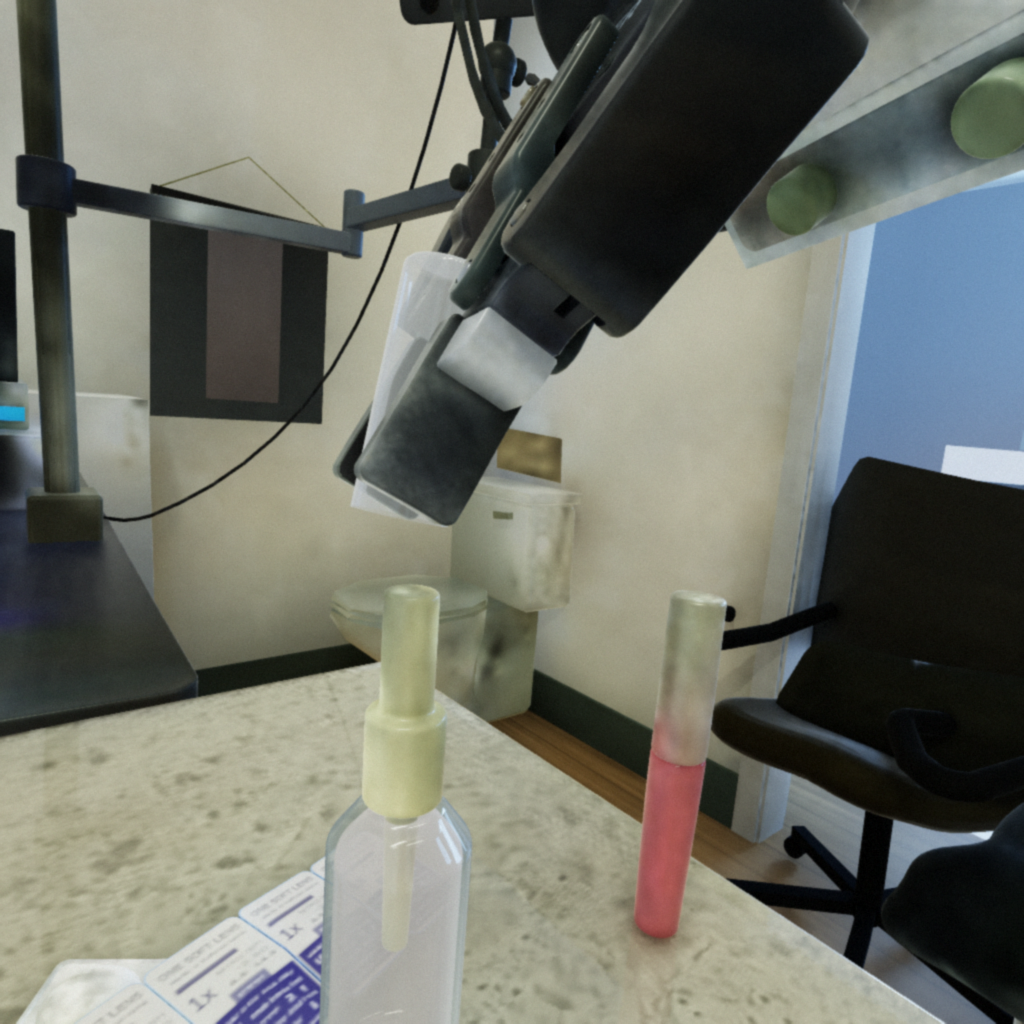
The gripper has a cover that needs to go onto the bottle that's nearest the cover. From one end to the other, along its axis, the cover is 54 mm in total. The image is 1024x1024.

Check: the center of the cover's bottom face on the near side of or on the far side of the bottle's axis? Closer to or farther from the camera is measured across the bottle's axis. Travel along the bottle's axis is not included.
far side

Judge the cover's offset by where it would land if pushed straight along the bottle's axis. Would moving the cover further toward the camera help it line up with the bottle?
Yes

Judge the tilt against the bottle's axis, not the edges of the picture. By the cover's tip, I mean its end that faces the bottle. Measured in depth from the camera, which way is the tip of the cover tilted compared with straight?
Toward the camera

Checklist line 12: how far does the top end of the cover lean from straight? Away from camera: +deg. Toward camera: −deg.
7°

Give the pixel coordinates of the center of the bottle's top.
x=412, y=590

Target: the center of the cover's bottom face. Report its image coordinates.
x=399, y=516

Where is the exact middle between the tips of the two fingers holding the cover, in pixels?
x=386, y=498

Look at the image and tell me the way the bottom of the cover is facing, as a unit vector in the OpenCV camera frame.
[-0.22, 0.98, 0.01]

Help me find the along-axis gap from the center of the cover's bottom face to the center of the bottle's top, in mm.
15.5 mm

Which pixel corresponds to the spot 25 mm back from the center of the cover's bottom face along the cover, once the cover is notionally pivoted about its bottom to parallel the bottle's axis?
x=406, y=399

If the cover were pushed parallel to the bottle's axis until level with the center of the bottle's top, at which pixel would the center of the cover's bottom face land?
x=395, y=586

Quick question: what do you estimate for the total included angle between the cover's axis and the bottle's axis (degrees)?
12 deg
